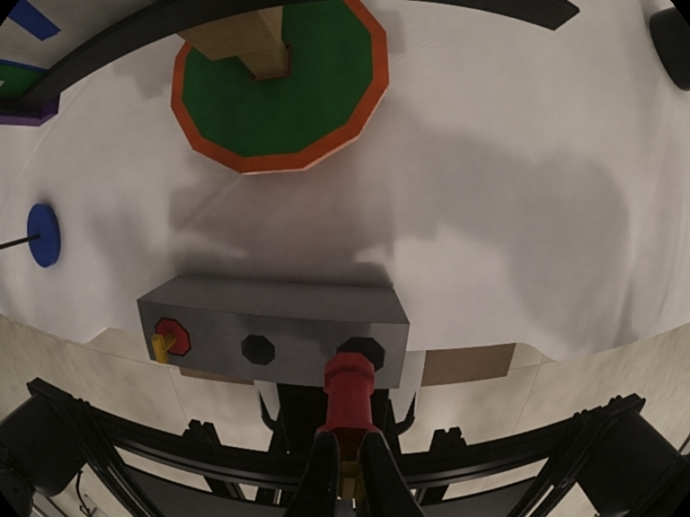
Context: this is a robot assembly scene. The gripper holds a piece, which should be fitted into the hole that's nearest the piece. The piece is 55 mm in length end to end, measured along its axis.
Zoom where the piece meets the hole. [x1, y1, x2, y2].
[210, 237, 490, 517]
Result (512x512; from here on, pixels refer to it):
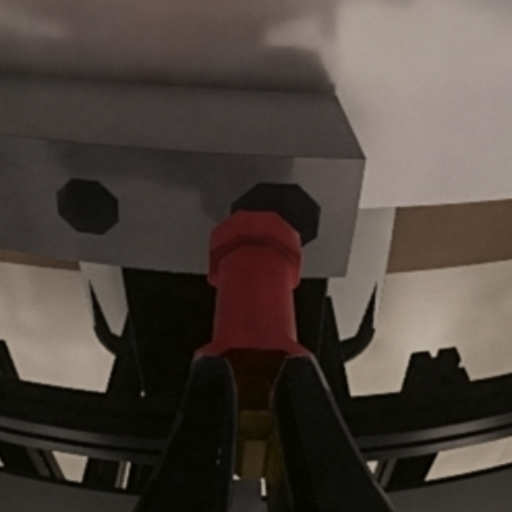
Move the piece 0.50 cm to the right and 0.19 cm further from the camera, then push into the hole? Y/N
Yes. It's already straight, so go ahead.
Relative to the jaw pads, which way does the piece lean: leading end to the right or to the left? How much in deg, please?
Right, 1.1 deg
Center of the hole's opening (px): [274, 221]
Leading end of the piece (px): [254, 244]
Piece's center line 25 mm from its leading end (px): [253, 323]
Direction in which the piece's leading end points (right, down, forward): [0.01, -0.24, 0.97]
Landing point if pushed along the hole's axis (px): [253, 215]
